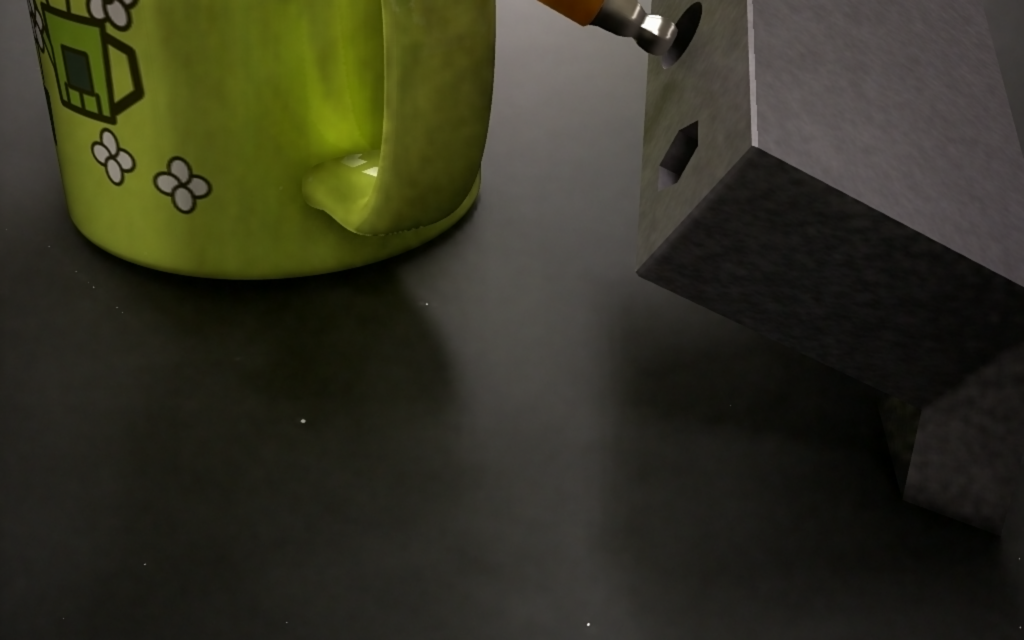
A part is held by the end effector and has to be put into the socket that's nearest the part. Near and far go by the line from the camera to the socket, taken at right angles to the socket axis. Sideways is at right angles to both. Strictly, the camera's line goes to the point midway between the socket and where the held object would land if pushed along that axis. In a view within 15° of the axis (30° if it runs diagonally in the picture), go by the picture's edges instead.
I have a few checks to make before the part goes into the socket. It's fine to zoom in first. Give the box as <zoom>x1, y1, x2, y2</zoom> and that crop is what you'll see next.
<zoom>610, 0, 770, 160</zoom>
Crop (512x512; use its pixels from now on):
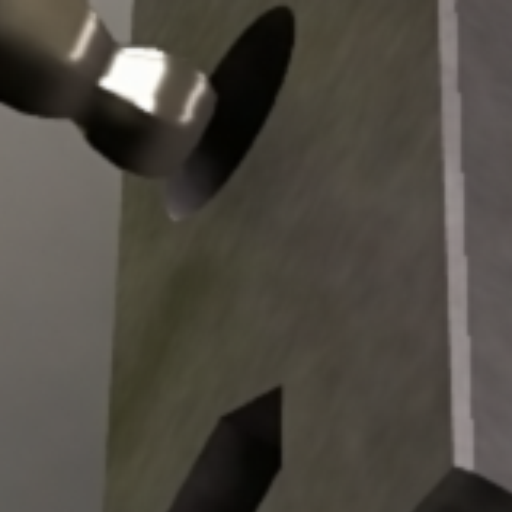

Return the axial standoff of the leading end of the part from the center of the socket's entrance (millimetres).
2.5 mm

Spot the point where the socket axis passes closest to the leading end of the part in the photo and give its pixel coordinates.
[181, 86]

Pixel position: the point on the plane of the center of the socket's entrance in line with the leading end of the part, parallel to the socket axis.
[241, 163]

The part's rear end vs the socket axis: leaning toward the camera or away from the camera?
Away

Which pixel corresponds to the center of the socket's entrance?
[228, 112]

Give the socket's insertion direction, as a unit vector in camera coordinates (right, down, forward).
[0.88, 0.39, 0.28]

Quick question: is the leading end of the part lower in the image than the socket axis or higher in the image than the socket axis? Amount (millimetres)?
Lower, 1.6 mm

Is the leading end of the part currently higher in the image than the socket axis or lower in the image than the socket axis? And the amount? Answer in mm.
Lower, 1.6 mm

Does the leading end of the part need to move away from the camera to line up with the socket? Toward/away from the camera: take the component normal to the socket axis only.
Yes

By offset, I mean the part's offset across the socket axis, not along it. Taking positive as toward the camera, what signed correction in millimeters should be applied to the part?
-5.0 mm

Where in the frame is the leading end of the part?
[192, 136]
